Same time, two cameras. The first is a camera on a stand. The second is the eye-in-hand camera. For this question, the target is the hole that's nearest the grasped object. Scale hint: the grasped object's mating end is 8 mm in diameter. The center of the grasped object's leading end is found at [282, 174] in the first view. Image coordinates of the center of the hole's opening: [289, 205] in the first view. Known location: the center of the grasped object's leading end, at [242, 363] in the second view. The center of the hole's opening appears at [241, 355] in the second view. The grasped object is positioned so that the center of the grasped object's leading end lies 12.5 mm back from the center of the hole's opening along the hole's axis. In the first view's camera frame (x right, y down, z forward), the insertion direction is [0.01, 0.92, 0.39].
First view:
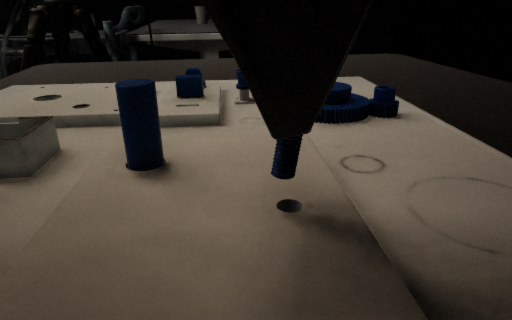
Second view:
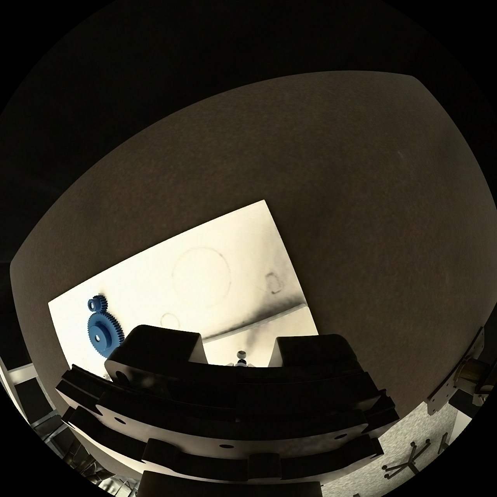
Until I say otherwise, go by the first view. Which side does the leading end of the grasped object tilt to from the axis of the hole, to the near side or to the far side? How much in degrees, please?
Far side, 2 deg
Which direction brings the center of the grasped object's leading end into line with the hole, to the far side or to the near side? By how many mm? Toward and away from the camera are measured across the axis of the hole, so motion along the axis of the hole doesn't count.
Far side, 0.7 mm
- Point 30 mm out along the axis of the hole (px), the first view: [292, 124]
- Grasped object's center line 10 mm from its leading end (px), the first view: [287, 147]
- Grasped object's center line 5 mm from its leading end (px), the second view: [241, 364]
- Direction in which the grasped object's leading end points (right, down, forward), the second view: [0.03, 0.26, 0.97]
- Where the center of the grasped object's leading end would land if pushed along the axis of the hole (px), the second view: [242, 357]
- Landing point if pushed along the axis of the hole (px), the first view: [282, 206]
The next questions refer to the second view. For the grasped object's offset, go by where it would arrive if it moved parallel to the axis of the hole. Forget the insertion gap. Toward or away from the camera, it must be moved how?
Toward the camera
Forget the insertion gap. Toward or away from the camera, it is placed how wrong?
Too far away from the camera
